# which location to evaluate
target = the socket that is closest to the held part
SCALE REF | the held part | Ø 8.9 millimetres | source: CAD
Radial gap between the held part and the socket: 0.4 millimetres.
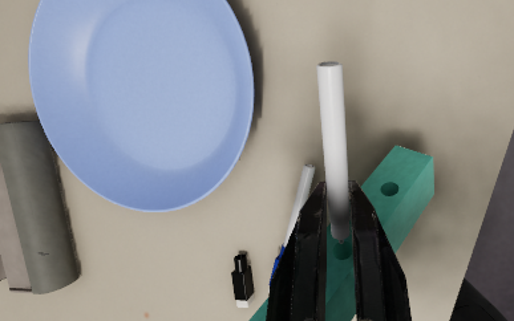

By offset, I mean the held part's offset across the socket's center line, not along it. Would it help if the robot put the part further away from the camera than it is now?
Yes

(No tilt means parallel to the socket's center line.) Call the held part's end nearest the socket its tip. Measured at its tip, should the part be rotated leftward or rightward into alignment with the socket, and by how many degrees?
Rightward, 12°

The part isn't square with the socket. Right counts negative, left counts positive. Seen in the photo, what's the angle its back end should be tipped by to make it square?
12°

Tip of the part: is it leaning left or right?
Left.

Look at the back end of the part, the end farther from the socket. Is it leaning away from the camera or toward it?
Away

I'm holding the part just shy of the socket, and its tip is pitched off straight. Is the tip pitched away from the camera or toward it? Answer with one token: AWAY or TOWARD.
TOWARD
